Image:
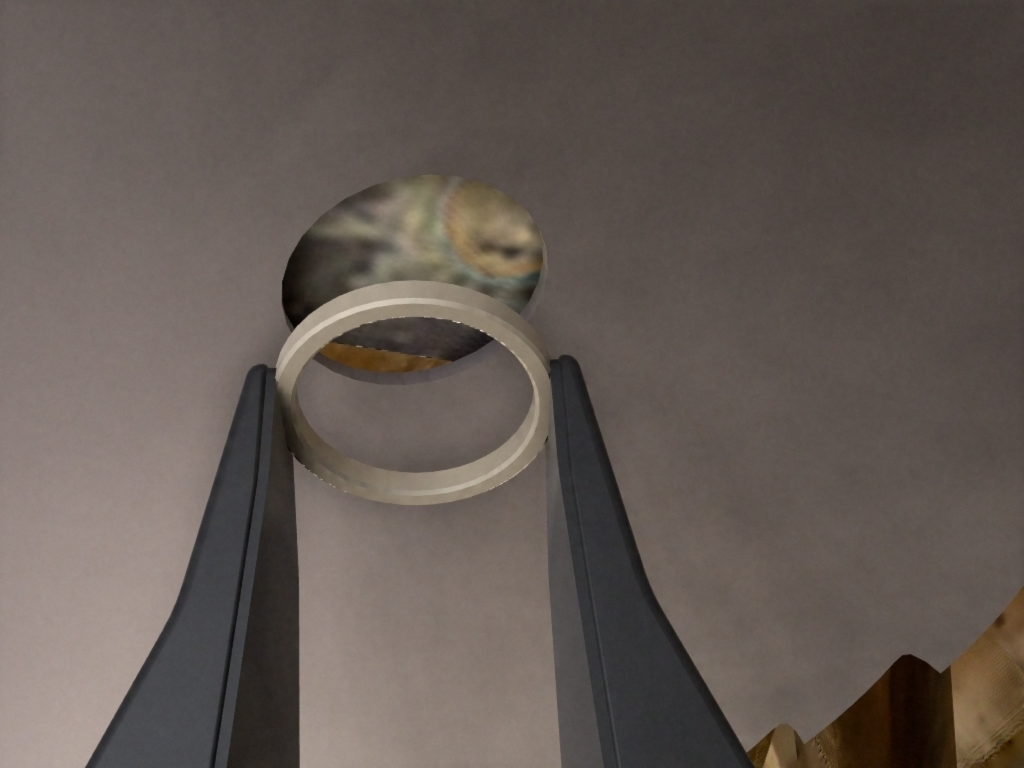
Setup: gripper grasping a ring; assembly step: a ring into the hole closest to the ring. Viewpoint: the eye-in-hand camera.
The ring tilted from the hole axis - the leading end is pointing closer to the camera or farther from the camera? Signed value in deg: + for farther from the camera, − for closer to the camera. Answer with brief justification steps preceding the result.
If it were straight, the ring would be seen about 46° from end-on
It's seen about 43° from end-on
Its back end leans 46 - 43 = 3° closer to the camera, so its leading end points farther from the camera
Answer: 3
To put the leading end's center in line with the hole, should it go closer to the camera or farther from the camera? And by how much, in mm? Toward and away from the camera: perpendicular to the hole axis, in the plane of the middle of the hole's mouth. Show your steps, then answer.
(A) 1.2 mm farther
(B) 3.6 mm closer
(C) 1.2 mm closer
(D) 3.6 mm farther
Leading end at (416, 390), hole at (417, 287)
Gap along the axis ≈ 12.1 mm
Pushed straight in, it lands at (397, 317)
Its miss has a component of 23.9 px farther from the camera
Scale that way ≈ 6.56 px/mm
Offset = 23.9 / 6.56 = 3.6 mm
Answer: B
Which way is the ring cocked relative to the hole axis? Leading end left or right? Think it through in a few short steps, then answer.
Leading end at (416, 390)
10 mm back along its center line: (415, 456)
If it were straight, that would be at (433, 457)
The difference has a component of 17.3 px left
At about 9.77 px/mm, that's 17.3 / 9.77 = 1.8 mm
Its back end leans asin(1.8 / 10) = 10° that way, so its leading end points right
Answer: right
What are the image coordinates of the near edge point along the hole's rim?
(389, 179)
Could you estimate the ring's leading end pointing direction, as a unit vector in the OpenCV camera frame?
[-0.05, -0.68, 0.74]
